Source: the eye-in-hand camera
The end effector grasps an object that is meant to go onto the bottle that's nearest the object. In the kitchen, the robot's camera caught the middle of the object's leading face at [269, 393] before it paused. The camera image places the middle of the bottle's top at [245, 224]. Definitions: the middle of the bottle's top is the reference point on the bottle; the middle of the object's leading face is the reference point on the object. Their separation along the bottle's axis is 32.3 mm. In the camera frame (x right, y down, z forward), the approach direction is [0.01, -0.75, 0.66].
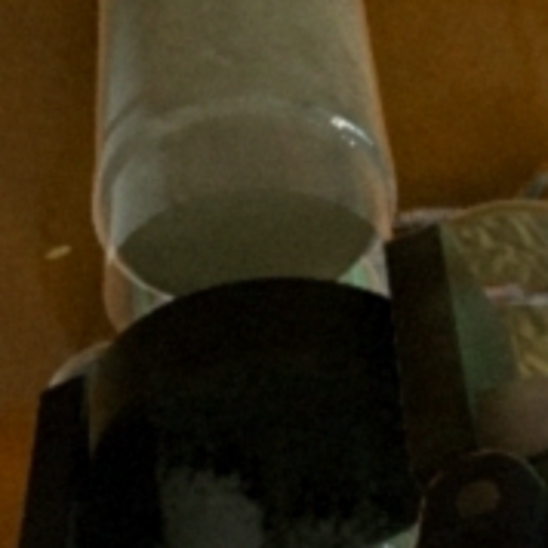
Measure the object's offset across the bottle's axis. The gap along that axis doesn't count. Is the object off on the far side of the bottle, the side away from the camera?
No

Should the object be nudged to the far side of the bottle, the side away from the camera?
Yes

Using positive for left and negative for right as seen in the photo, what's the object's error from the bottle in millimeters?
-2 mm
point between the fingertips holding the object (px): [265, 348]
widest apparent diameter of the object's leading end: 360 px
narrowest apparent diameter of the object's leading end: 215 px
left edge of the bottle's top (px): [113, 234]
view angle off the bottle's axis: 46°
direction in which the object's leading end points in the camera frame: [-0.01, -0.75, 0.66]
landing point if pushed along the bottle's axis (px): [255, 209]
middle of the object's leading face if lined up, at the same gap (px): [258, 407]
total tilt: 1°
